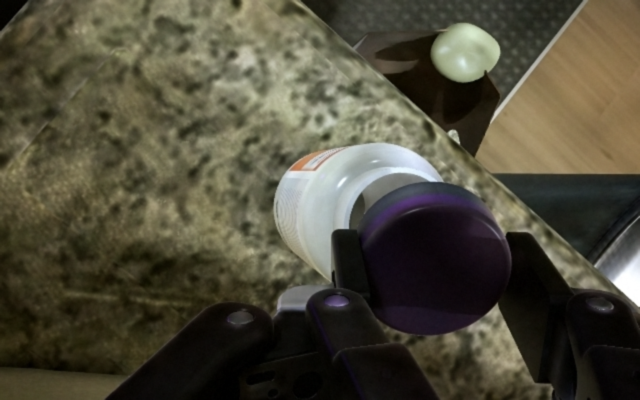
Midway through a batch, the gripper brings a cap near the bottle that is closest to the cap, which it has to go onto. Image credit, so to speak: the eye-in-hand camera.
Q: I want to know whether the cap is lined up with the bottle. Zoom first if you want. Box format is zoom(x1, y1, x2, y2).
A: zoom(250, 50, 540, 340)
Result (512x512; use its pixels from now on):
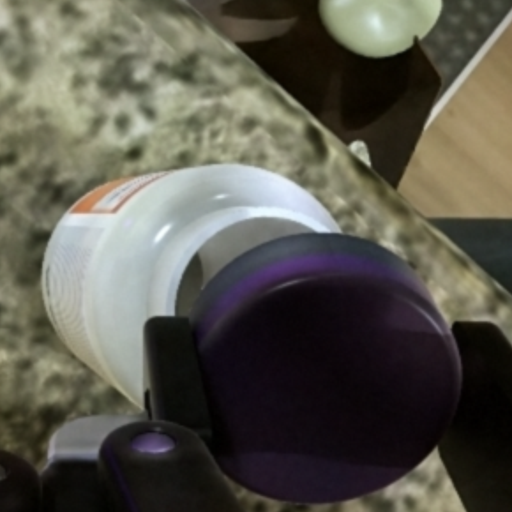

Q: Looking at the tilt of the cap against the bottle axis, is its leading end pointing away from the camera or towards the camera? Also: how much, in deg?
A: Away, 1.9°

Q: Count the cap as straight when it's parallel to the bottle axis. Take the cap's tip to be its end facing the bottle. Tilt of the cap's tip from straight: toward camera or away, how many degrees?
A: Away, 1.9°

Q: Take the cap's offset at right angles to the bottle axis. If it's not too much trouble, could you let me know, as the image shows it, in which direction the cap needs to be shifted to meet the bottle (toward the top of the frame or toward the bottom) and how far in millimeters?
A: Toward the top of the frame, 4 mm

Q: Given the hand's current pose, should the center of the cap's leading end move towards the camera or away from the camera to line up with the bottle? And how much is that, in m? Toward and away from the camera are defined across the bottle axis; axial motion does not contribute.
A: Towards, 0.003 m

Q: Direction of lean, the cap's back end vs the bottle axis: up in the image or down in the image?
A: Down
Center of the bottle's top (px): (267,311)
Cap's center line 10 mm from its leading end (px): (320,383)
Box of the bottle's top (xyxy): [167, 207, 365, 414]
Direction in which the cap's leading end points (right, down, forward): [-0.02, -0.44, 0.90]
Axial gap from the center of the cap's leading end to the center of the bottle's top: 0.014 m
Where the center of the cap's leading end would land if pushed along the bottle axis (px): (279,339)
